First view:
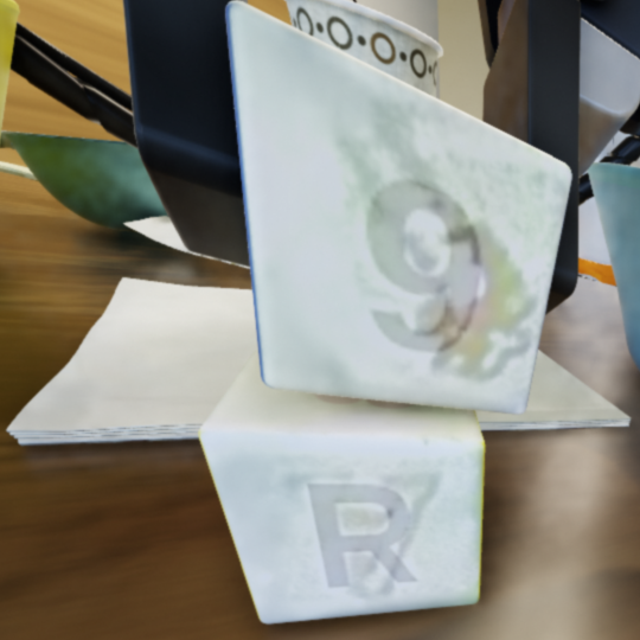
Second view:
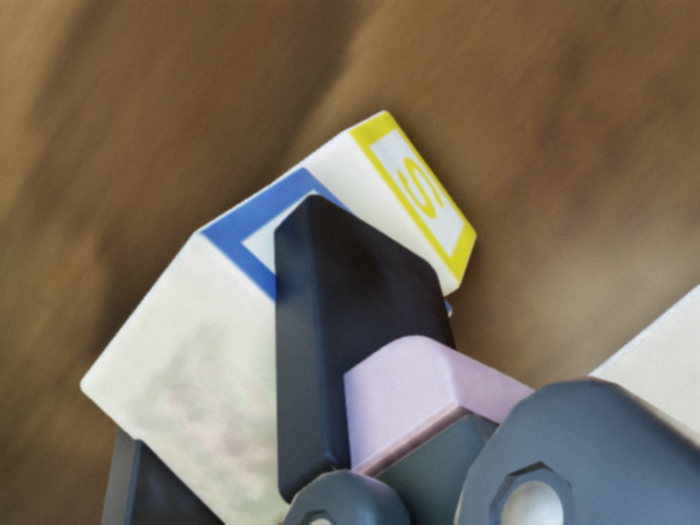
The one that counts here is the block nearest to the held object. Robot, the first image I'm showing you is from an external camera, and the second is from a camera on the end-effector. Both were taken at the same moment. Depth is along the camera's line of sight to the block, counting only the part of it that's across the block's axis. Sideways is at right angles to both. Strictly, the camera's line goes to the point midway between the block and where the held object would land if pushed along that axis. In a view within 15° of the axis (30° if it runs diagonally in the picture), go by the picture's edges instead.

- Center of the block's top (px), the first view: [361, 390]
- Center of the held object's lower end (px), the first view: [391, 365]
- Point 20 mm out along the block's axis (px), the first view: [337, 220]
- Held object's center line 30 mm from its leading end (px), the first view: [403, 103]
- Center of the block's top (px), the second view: [327, 260]
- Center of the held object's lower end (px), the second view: [318, 299]
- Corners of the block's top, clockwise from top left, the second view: [200, 235], [343, 123], [462, 287], [312, 382]
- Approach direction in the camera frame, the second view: [0.23, -0.28, 0.93]
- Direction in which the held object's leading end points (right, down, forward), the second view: [0.32, -0.36, 0.88]
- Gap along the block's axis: 2.6 mm
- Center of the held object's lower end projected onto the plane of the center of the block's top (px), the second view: [323, 294]
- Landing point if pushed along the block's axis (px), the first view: [393, 383]
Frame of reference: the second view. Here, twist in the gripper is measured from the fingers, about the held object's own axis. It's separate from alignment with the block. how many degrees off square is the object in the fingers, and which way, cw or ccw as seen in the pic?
4° ccw
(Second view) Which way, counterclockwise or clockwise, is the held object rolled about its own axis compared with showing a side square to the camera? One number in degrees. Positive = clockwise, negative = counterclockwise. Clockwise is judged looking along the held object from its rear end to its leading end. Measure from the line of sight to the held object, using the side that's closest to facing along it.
2
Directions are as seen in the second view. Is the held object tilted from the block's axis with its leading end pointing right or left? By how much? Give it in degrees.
Right, 5°
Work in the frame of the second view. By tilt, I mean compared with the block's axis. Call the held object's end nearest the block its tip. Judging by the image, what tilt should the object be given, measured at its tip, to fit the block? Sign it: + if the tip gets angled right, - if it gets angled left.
-5°
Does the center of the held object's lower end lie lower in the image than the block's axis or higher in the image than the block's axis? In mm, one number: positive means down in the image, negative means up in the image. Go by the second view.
5.5
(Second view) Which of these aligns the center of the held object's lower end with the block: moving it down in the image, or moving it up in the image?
Up
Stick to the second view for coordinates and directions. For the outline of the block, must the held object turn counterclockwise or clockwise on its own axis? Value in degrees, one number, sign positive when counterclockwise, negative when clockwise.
-11
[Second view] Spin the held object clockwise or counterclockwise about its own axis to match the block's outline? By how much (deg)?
Clockwise, 11°
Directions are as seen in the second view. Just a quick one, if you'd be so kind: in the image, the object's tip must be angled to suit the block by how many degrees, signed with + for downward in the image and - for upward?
+5°
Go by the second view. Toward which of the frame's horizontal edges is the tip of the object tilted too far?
Toward the top edge
